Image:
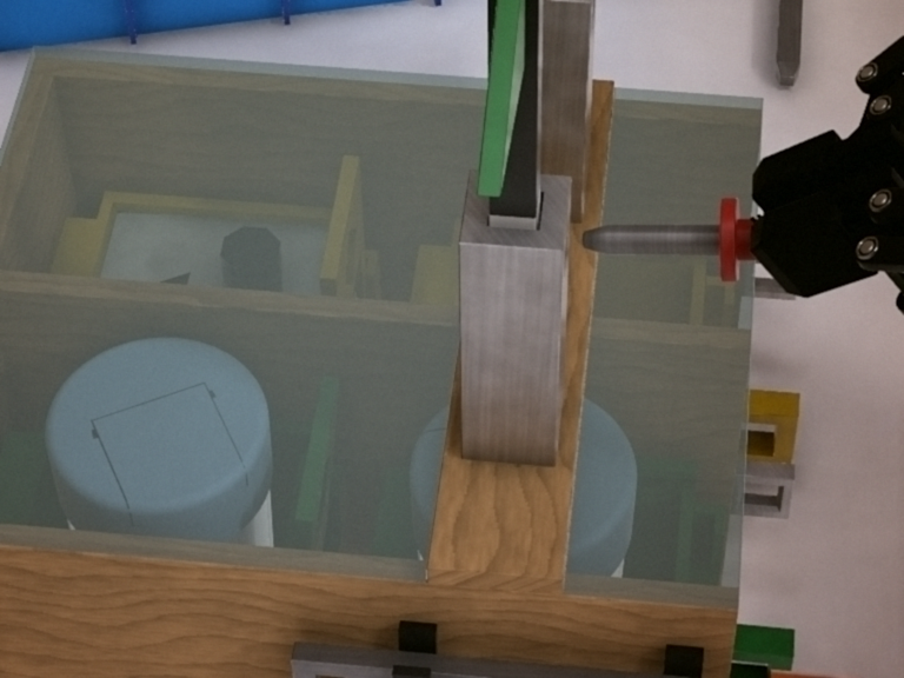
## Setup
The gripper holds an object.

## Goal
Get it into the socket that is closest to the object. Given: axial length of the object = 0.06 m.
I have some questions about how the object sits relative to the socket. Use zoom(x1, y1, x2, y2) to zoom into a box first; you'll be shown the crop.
zoom(500, 110, 740, 350)
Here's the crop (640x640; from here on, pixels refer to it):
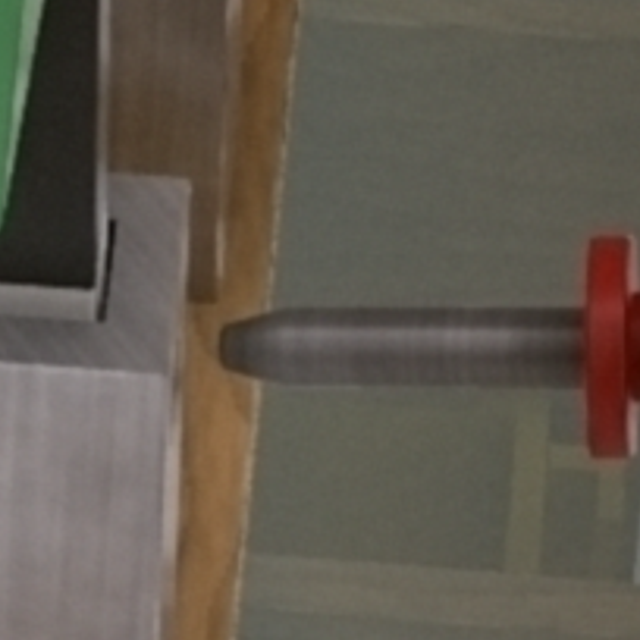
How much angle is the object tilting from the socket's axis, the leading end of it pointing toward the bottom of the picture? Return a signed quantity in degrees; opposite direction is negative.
+4
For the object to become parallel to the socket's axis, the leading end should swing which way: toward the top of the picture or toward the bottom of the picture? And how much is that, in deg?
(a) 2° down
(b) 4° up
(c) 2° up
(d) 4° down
b
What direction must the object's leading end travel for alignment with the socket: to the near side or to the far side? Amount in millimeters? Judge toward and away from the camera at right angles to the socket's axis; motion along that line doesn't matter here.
Can't tell exactly from this view: somewhere between 11 mm to the near side and 14 mm to the far side. A closer look or another angle would help.
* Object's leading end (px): (220,347)
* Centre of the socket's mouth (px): (174,387)
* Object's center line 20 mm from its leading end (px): (494,347)
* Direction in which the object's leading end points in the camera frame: [-0.99, 0.00, 0.17]
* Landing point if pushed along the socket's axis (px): (176,344)
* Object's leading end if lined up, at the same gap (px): (218,390)
